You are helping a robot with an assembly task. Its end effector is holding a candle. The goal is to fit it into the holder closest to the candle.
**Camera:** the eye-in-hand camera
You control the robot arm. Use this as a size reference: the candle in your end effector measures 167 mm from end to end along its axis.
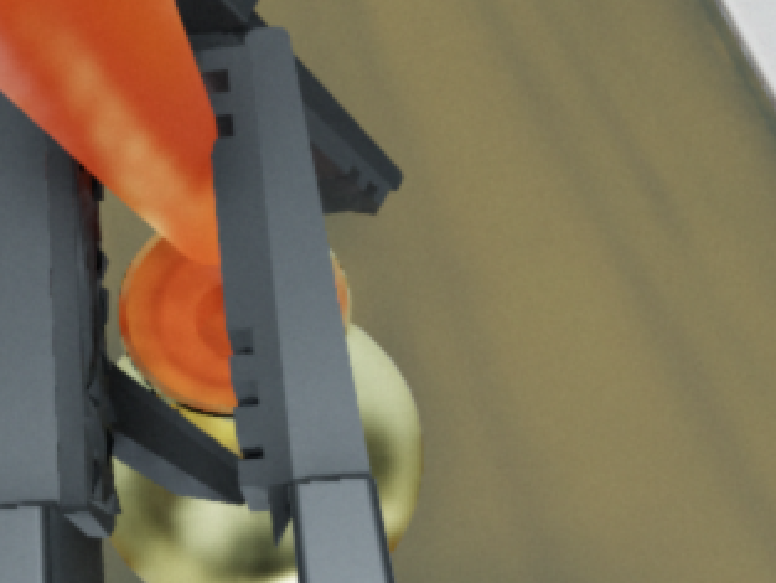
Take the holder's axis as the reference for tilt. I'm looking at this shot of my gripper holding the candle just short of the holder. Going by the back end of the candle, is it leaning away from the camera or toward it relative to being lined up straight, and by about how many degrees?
Toward the camera, 23°
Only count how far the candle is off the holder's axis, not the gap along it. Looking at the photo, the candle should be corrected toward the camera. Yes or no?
Yes
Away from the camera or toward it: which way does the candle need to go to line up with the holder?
toward
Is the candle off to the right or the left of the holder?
It's off to the left.
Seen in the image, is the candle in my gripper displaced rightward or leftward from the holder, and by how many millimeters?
Leftward, 1 mm
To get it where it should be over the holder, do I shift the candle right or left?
right
